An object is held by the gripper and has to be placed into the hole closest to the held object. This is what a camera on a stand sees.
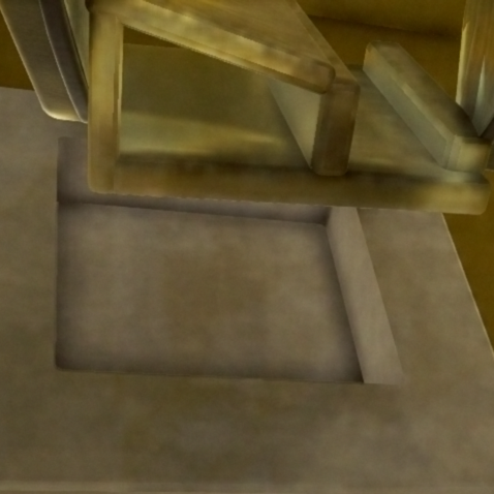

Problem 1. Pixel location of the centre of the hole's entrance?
(221, 252)
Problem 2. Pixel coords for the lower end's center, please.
(264, 135)
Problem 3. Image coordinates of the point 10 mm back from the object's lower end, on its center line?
(275, 49)
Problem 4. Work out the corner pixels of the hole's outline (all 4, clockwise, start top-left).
(57, 135), (344, 166), (406, 384), (53, 369)
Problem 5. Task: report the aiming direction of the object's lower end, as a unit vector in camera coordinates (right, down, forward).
[-0.13, 0.81, 0.57]
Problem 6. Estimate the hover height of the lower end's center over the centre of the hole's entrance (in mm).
18.6
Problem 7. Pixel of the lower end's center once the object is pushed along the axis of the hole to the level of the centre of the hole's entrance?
(236, 250)
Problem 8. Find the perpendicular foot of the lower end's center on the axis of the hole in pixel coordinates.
(247, 136)
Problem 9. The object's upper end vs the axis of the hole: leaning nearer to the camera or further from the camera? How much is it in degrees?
15 degrees further
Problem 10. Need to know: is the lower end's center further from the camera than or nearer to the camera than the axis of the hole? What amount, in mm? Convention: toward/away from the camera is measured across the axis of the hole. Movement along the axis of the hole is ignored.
1.2 mm further
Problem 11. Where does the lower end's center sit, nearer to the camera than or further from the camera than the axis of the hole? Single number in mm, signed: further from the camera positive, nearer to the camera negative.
1.2
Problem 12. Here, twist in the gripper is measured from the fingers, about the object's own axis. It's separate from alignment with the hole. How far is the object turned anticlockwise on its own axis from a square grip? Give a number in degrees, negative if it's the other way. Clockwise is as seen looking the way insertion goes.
10
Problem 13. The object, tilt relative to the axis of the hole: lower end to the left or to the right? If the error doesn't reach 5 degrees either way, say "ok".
right
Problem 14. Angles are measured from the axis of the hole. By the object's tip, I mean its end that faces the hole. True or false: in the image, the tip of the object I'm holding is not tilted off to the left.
True
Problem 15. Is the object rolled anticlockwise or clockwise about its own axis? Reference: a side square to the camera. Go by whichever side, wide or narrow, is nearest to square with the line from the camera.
anticlockwise
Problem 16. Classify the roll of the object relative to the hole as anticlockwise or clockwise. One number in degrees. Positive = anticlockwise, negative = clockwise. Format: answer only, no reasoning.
-1
